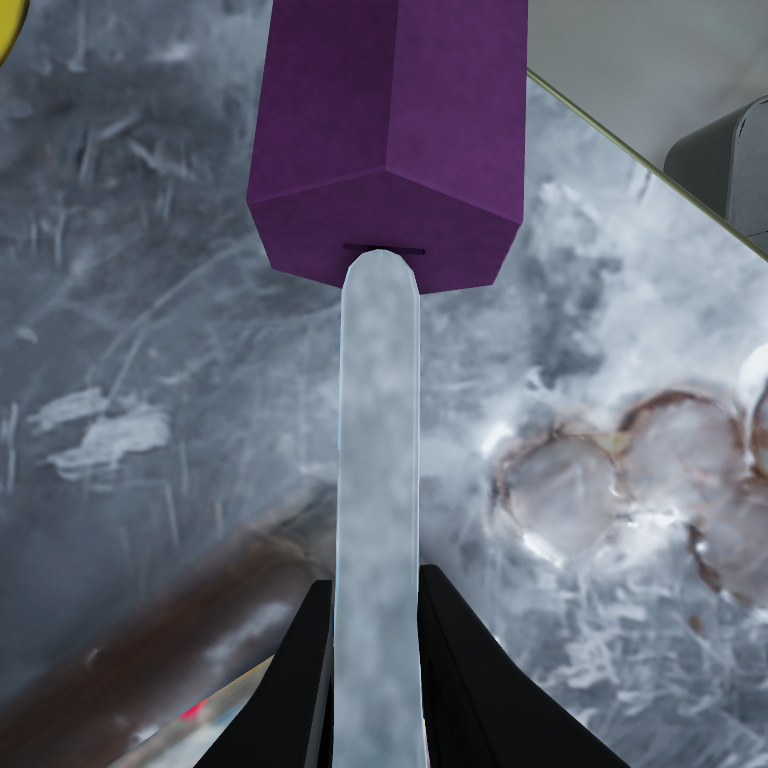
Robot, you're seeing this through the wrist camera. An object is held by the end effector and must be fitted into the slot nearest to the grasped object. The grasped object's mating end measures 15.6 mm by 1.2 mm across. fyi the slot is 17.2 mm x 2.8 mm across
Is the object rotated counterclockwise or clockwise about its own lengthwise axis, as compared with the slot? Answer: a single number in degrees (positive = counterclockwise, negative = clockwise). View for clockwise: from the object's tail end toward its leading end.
-8
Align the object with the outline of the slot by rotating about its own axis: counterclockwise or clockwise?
Counterclockwise
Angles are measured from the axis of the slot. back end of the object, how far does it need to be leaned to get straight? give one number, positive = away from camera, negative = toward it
-3°
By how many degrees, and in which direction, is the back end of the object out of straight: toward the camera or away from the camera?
3°, away from the camera
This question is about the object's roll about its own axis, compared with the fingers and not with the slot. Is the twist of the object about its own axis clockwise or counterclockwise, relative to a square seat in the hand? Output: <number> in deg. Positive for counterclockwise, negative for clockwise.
-6
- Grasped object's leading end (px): (381, 250)
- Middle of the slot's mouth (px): (383, 249)
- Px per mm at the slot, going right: 5.0
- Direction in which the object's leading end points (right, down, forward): [0.01, -0.98, 0.18]
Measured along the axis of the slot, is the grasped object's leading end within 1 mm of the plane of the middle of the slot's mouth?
Yes
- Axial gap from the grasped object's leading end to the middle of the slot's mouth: 0.6 mm
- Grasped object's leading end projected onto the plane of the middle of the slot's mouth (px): (381, 248)
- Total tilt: 5°
